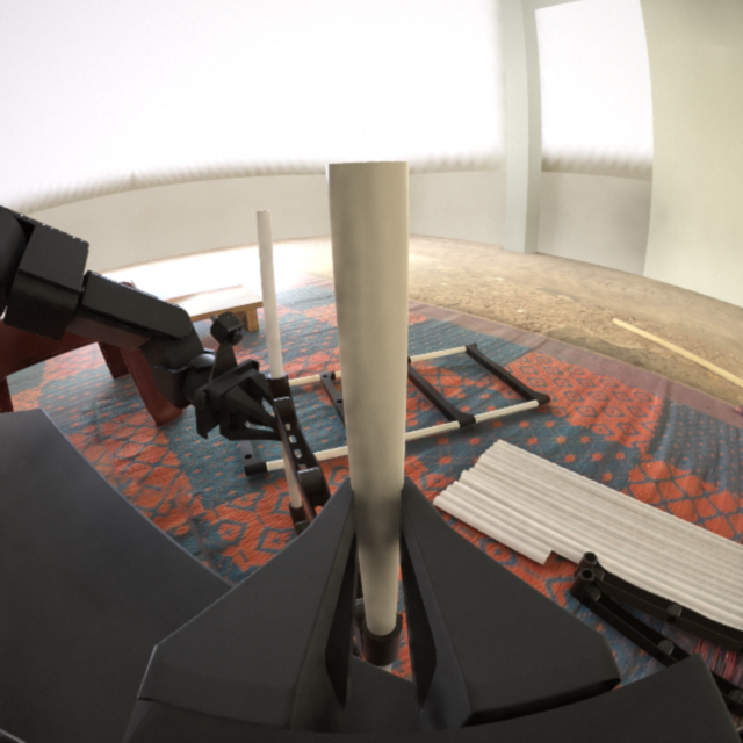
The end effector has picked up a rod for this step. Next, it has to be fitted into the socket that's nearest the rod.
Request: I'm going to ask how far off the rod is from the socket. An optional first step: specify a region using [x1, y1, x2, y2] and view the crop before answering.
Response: [310, 540, 430, 660]
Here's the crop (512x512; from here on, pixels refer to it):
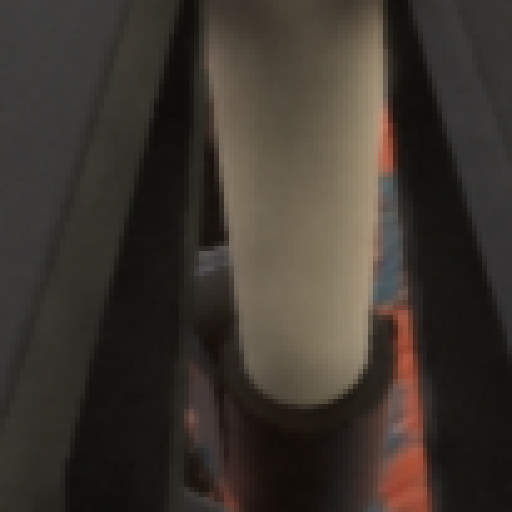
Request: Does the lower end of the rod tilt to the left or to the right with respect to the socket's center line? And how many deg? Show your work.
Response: Lower end at (304, 351)
50 mm back along its center line: (299, 155)
If it were straight, that would be at (310, 98)
The difference has a component of 9.3 px to the left
At about 11.81 px/mm, that's 9.3 / 11.81 = 0.8 mm
Its back end leans asin(0.8 / 50) = 1° that way, so its lower end points to the right
So: right, 1°
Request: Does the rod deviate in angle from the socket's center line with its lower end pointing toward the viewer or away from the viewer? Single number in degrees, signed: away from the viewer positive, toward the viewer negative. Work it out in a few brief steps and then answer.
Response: If it were straight, the rod would be seen about 27° from end-on
It's seen about 20° from end-on
Its back end leans 27 - 20 = 7° toward the viewer, so its lower end points away from the viewer
So: +7
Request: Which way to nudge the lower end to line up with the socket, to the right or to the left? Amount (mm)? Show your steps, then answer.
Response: Lower end at (304, 351), socket at (308, 359)
Gap along the axis ≈ 1.7 mm
Pushed straight in, it lands at (304, 358)
Its miss has a component of 3.7 px to the left
Scale that way ≈ 9.23 px/mm
Offset = 3.7 / 9.23 = 0.4 mm
So: right, 0.4 mm
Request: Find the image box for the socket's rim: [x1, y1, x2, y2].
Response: [246, 309, 370, 410]
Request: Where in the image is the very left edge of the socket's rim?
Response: (245, 357)
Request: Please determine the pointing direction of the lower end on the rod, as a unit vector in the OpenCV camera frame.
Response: [0.03, 0.85, 0.53]
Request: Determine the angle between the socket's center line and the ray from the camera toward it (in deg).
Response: 27°
